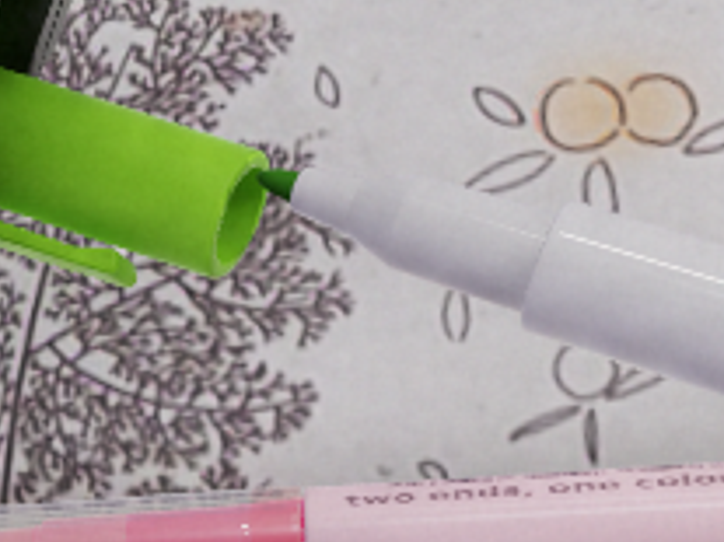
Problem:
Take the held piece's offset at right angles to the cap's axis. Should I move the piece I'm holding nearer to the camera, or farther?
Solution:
I should move it farther.
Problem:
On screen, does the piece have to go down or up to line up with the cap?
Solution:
Down
